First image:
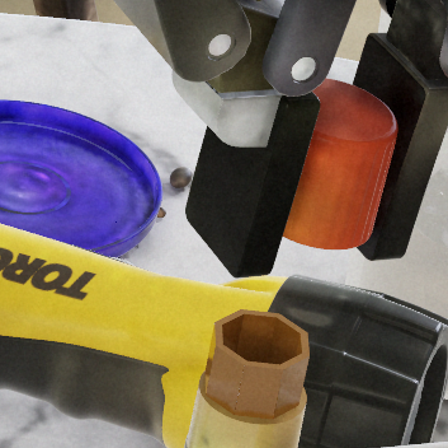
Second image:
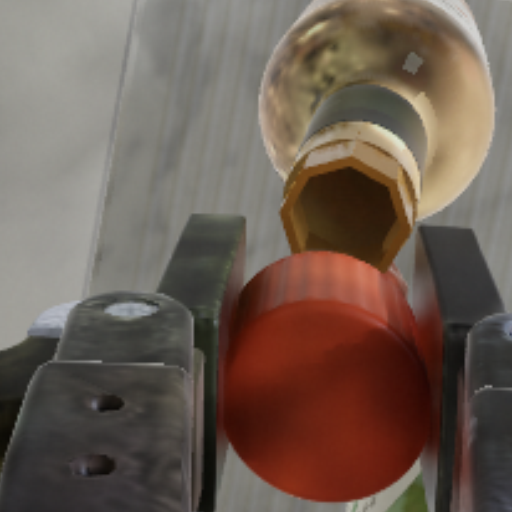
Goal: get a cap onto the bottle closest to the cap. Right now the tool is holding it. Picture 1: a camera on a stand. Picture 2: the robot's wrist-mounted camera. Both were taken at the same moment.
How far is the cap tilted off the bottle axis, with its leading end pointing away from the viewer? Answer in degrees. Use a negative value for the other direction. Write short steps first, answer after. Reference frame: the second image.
Leading end at (323, 341)
20 mm back along its center line: (325, 416)
If it were straight, that would be at (305, 409)
The difference has a component of 1.3 px away from the viewer
At about 9.06 px/mm, that's 1.3 / 9.06 = 0.1 mm
Its tail end leans asin(0.1 / 20) = 0° that way
Answer: 0
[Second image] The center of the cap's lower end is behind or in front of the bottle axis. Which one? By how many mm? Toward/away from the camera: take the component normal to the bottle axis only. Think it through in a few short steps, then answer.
The second image: leading end at (323, 341), bottle at (344, 220)
The first image: leading end at (308, 213), bottle at (261, 339)
Let g be the gap along the axis, d the offset away from the second image's camera, and s the offset to the right in the second image
s ≈ 1.5 mm
In the second image it looks 14.5 mm out along the axis: 0.27 g + 0.96 d - 0.01 s = 14.5
In the first image it looks 23.5 mm out along the axis: 0.82 g - 0.53 d + 0.22 s = 23.5
Solving: g = 32.2 mm, d = 6.1 mm
Answer: Behind, 6.1 mm
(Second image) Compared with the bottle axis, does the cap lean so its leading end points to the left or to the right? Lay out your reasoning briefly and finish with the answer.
Leading end at (323, 341)
20 mm back along its center line: (325, 416)
If it were straight, that would be at (305, 409)
The difference has a component of 20.9 px to the right
At about 9.68 px/mm, that's 20.9 / 9.68 = 2.2 mm
Its tail end leans asin(2.2 / 20) = 6° that way, so its leading end points to the left
Answer: Left
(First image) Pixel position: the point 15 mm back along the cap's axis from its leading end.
(332, 143)
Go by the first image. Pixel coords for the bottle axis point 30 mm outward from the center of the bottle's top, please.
(289, 204)
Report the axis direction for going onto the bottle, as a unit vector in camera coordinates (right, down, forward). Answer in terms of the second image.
[0.17, -0.11, 0.98]
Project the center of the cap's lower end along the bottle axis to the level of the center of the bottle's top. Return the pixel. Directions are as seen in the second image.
(343, 262)
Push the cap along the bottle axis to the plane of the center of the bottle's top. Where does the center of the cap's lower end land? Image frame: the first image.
(278, 358)
